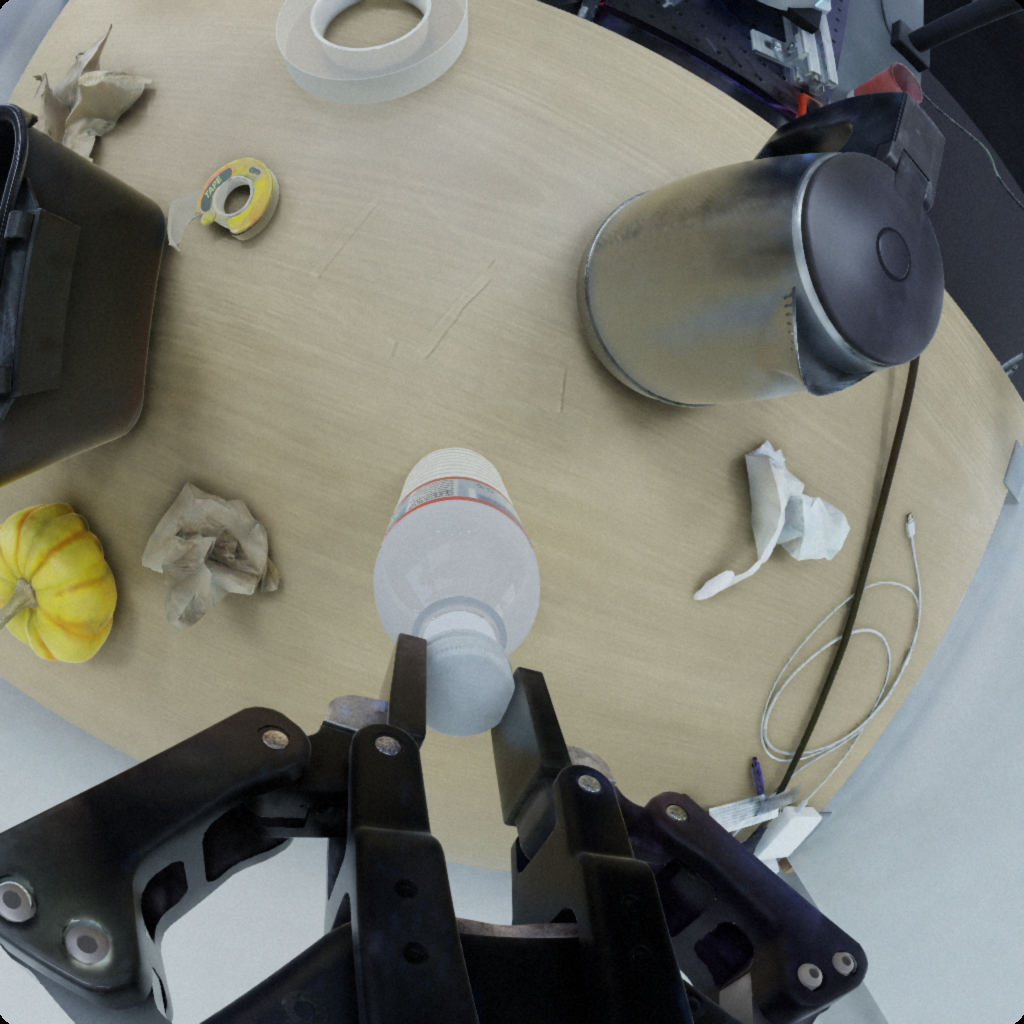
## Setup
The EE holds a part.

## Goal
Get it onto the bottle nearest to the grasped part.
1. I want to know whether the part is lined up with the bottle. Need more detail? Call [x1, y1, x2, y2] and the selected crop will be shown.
[390, 590, 540, 740]
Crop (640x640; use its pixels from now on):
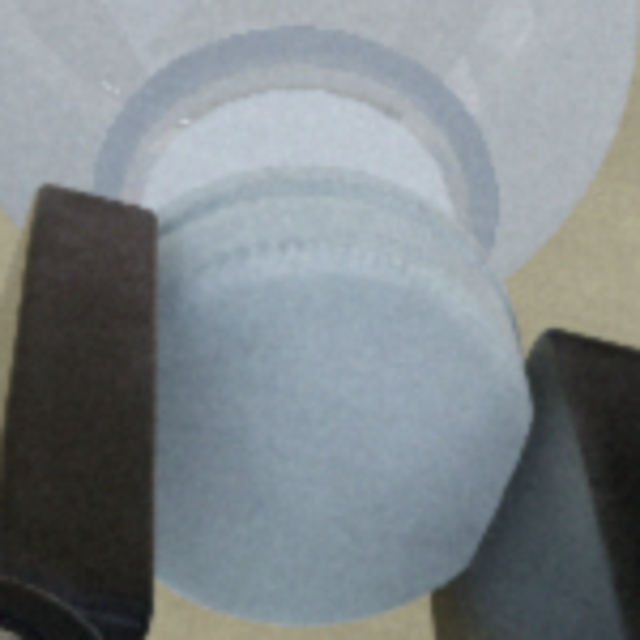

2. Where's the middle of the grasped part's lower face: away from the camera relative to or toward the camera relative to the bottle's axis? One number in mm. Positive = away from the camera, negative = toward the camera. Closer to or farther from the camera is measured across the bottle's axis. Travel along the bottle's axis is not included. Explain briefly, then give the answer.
Leading end at (297, 361), bottle at (298, 299)
Gap along the axis ≈ 7.5 mm
Pushed straight on, it lands at (294, 297)
Its miss has a component of 2.0 px toward the camera
Scale that way ≈ 12.35 px/mm
Offset = 2.0 / 12.35 = 0.2 mm
Answer: -0.2

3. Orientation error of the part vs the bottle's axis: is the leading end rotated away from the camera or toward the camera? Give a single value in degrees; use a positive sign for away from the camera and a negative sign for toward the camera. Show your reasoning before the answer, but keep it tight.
Leading end at (297, 361)
10 mm back along its center line: (308, 442)
If it were straight, that would be at (302, 456)
The difference has a component of 12.3 px toward the camera
At about 13.07 px/mm, that's 12.3 / 13.07 = 0.9 mm
Its tail end leans asin(0.9 / 10) = 5° that way, so its leading end points away from the camera
Answer: 5

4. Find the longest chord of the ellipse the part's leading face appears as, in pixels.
440

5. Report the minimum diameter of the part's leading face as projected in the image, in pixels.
376

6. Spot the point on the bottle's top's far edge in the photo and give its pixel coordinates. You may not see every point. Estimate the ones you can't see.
(305, 431)

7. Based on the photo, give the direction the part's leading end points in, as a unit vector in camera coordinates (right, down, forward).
[-0.16, -0.19, 0.97]
